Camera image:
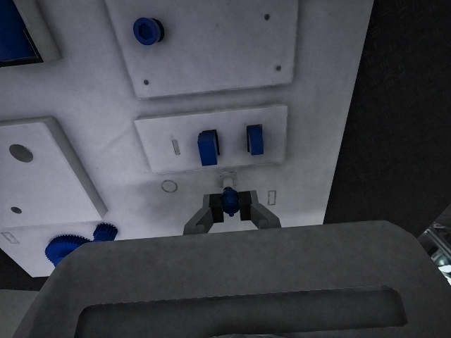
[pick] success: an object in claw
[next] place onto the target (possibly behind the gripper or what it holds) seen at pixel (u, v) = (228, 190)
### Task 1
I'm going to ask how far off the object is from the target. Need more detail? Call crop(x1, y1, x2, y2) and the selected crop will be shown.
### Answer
crop(190, 150, 290, 250)
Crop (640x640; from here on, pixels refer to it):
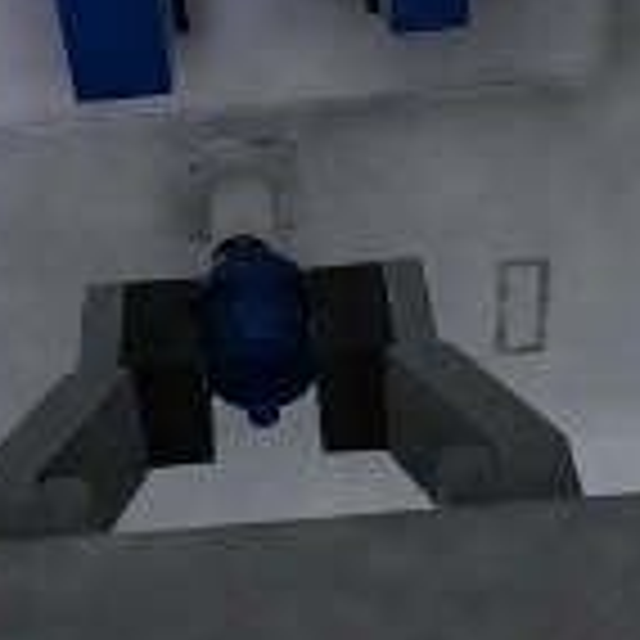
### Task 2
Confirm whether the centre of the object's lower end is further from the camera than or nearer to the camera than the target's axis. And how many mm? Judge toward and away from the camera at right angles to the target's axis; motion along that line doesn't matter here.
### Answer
nearer, 4 mm
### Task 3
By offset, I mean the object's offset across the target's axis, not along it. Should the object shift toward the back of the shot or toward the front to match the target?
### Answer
Toward the back
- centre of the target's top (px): [242, 261]
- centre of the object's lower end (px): [256, 291]
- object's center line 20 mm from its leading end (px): [262, 405]
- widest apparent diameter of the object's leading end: 112 px
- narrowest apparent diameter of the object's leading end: 83 px
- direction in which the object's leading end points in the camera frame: [-0.02, -0.58, 0.81]
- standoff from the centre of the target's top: 11 mm
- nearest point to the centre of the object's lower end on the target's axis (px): [244, 317]
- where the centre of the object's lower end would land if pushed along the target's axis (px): [253, 236]
